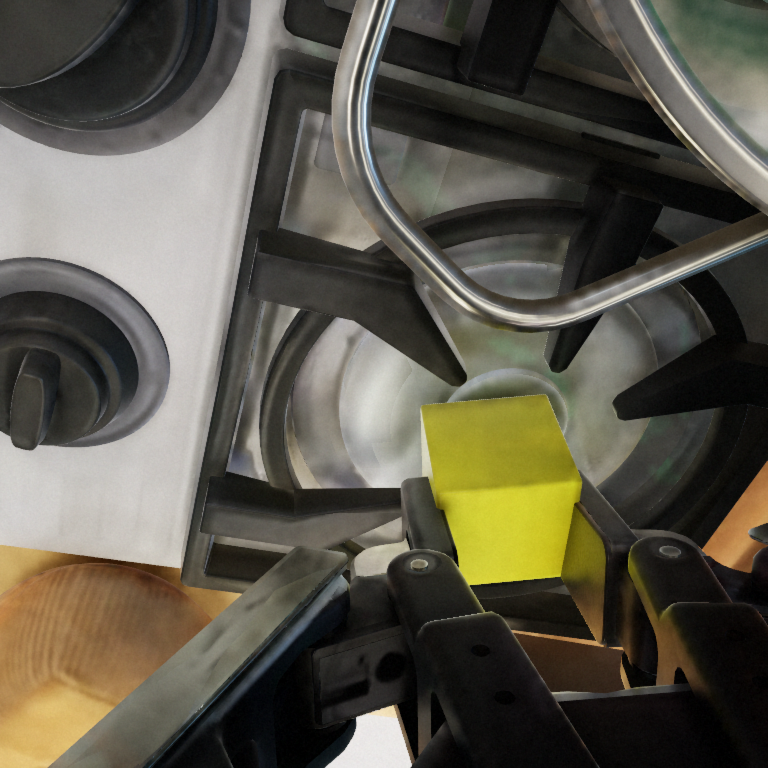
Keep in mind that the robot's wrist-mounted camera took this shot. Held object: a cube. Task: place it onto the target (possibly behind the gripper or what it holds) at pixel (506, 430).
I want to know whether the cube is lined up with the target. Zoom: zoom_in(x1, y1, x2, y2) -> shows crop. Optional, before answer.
zoom_in(340, 290, 610, 560)
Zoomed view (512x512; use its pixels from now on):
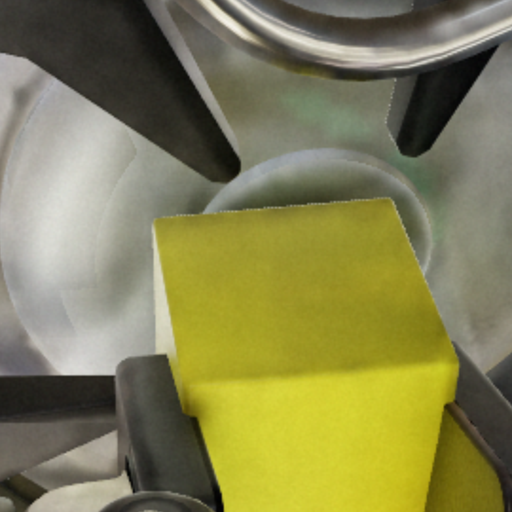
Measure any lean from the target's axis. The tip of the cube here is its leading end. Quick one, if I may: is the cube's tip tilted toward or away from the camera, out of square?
Toward
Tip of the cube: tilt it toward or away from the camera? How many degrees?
Away, 2°
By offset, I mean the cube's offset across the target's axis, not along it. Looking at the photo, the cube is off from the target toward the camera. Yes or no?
No
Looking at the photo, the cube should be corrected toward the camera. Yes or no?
Yes
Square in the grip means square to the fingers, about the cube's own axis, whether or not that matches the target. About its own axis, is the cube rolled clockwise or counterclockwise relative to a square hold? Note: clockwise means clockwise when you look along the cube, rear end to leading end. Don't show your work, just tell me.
Counterclockwise
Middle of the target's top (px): [315, 267]
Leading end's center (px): [269, 296]
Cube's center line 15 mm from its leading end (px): [292, 379]
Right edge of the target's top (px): [430, 233]
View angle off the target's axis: 40°
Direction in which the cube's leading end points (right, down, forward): [-0.07, -0.59, 0.80]
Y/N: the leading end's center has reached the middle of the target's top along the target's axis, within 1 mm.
Yes
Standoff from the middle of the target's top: 0.9 mm
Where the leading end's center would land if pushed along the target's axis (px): [268, 291]
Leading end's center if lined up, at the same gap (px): [316, 271]
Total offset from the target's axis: 6.8 mm
